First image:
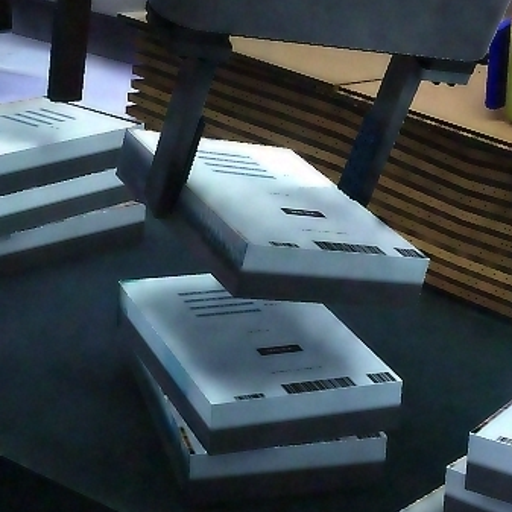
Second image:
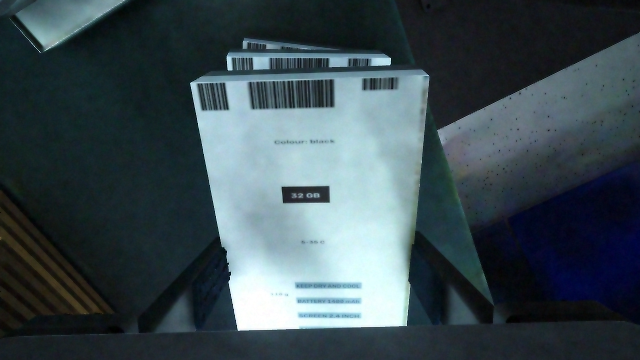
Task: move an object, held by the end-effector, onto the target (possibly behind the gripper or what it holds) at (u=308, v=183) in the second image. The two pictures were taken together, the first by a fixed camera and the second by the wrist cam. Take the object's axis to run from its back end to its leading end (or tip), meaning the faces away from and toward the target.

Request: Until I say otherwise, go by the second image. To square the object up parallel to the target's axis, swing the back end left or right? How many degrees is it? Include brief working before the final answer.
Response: Leading end at [319, 221]
20 mm back along its center line: [316, 244]
If it were straight, that would be at [324, 245]
The difference has a component of 7.4 px left
At about 2.14 px/mm, that's 7.4 / 2.14 = 3.5 mm
Its back end leans asin(3.5 / 20) = 10° that way, so its leading end points right
So: right, 10°
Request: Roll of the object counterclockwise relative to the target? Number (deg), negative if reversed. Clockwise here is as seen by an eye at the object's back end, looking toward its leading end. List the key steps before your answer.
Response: Across its leading end, its midline runs from [235, 221] to [405, 220]
Matched to the target, that would run from [234, 216] to [404, 225]
So it's rolled about 4° counterclockwise
So: 4
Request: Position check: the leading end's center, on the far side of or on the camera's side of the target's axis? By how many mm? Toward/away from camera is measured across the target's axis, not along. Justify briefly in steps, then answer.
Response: The second image: leading end at [319, 221], target at [308, 183]
The first image: leading end at [259, 239], target at [252, 327]
Let g be the gap along the axis, d the offset away from the second image's camera, and s the offset to the right in the second image
s ≈ 0.9 mm
In the second image it looks 20.0 mm out along the axis: 0.5 g + 0.86 d = 20.0
In the first image it looks 41.1 mm out along the axis: 0.93 g + 0.32 d - 0.2 s = 41.1
Solving: g = 45.5 mm, d = -3.2 mm
So: camera's side, 3.2 mm
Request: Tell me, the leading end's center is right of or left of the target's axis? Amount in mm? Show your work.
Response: Leading end at [319, 221], target at [308, 183]
Gap along the axis ≈ 45.7 mm
Pushed straight on, it lands at [309, 178]
Its miss has a component of 1.4 px right
Scale that way ≈ 1.6 px/mm
Offset = 1.4 / 1.6 = 0.9 mm
So: right, 0.9 mm
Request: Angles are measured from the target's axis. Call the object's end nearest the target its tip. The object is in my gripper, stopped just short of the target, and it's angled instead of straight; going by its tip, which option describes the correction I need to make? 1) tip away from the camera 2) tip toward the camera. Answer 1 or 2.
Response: 2
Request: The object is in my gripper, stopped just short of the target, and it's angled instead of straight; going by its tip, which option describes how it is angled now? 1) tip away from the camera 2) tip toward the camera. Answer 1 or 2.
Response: 1
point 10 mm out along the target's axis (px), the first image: [253, 308]
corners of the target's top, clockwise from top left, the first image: [116, 280], [285, 266], [403, 380], [211, 404]
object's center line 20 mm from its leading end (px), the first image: [269, 198]
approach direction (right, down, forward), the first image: [-0.10, 0.95, 0.28]
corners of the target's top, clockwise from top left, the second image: [225, 55], [392, 57], [365, 270], [245, 279]
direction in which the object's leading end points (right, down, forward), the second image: [0.05, -0.44, 0.90]
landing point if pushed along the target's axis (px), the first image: [254, 330]
